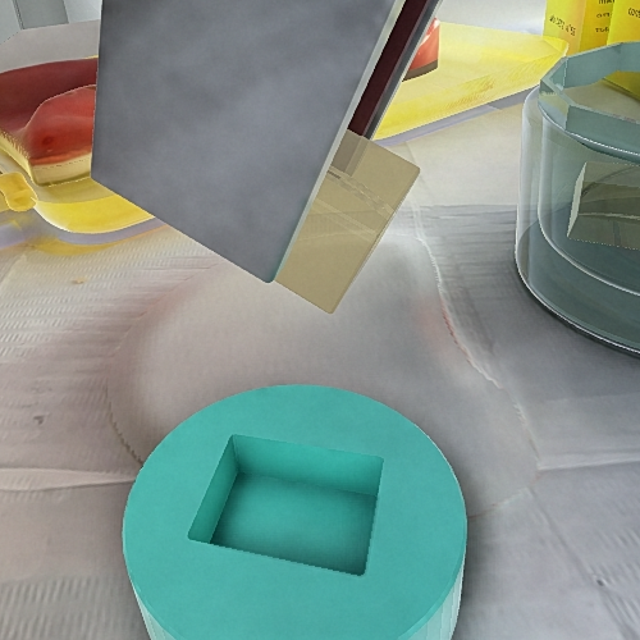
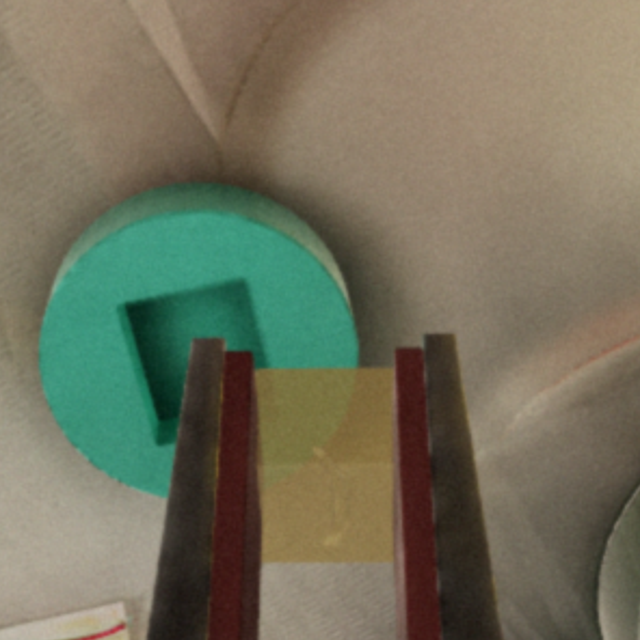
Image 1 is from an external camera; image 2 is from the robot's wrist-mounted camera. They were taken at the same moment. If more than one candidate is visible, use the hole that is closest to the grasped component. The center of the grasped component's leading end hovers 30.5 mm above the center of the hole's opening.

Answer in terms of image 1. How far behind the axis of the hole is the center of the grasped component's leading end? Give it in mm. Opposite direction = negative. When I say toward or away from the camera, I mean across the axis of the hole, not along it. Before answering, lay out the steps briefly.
Image 1: leading end at (287, 238), hole at (289, 496)
Image 2: leading end at (325, 420), hole at (199, 363)
Let g be the gap along the axis, d the offset away from image 1's camera, and s the offset to the right in image 1
s ≈ 3.1 mm
In image 1 it looks 31.8 mm out along the axis: 0.63 g + 0.77 d - 0.02 s = 31.8
In image 2 it looks 6.6 mm out along the axis: 0.4 g - 0.5 d + 0.77 s = 6.6
Solving: g = 30.8 mm, d = 16.2 mm
Final answer: 16.2
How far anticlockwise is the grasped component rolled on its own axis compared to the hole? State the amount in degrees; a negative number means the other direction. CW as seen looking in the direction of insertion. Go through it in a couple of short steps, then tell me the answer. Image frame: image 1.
Across its leading end, its midline runs from (222, 200) to (355, 279)
Matched to the hole, that would run from (216, 207) to (359, 270)
So it's rolled about 11° clockwise
Final answer: -11
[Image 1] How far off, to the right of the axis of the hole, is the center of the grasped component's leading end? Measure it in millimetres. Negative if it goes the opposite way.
3.1
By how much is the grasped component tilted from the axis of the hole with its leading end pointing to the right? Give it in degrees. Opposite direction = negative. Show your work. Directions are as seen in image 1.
Leading end at (287, 238)
10 mm back along its center line: (313, 181)
If it were straight, that would be at (281, 168)
The difference has a component of 29.3 px to the right
At about 8.21 px/mm, that's 29.3 / 8.21 = 3.6 mm
Its rear end leans asin(3.6 / 10) = 21° that way, so its leading end points to the left
Final answer: -21
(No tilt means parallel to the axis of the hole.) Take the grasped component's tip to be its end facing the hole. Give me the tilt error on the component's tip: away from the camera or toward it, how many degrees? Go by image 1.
Away from the camera, 17°
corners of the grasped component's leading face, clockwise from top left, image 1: (190, 231), (251, 172), (377, 245), (331, 317)
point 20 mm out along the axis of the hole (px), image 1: (276, 383)
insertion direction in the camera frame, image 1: [0.11, 0.85, 0.52]
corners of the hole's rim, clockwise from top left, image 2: (114, 305), (245, 276), (281, 419), (156, 447)
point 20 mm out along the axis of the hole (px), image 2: (198, 425)
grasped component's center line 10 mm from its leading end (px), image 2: (326, 488)
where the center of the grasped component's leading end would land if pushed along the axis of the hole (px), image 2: (309, 326)
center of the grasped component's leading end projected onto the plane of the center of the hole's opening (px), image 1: (302, 409)
